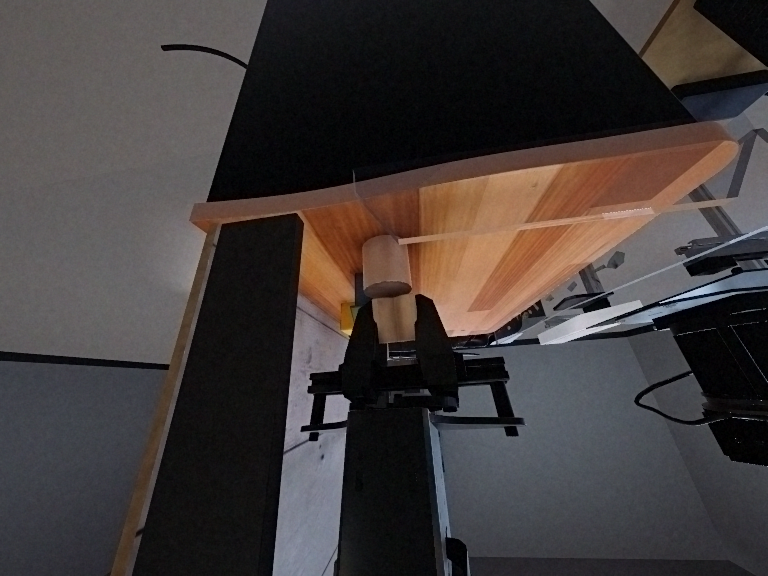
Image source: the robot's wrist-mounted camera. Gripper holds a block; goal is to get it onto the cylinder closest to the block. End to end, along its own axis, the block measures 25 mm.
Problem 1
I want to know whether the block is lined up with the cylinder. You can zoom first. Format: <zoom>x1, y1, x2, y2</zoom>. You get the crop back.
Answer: <zoom>310, 230, 440, 360</zoom>
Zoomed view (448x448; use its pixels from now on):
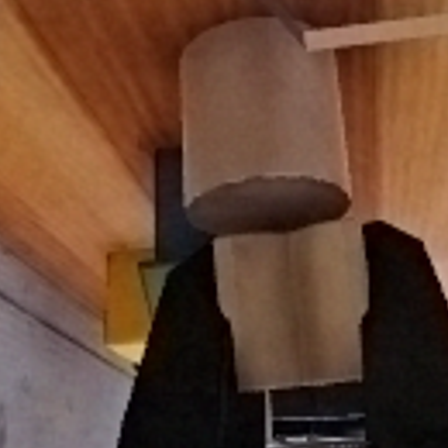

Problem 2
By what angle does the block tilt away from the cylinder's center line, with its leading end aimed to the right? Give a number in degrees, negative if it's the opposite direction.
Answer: -2

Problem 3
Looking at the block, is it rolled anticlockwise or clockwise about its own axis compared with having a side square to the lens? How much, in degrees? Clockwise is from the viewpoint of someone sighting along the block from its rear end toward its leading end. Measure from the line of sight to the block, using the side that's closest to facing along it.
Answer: anticlockwise, 8°

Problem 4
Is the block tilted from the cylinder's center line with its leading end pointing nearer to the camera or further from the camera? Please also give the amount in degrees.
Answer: nearer, 10°

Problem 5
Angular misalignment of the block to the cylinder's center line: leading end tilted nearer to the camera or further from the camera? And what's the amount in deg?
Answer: nearer, 10°
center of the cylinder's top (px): (268, 211)
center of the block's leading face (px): (294, 238)
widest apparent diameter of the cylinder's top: 167 px
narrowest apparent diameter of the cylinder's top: 62 px
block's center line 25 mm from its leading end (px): (311, 384)
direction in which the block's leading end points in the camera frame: [-0.10, -0.97, 0.23]
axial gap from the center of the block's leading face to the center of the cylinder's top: 3.8 mm
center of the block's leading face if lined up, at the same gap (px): (270, 232)
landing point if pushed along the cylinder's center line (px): (292, 218)
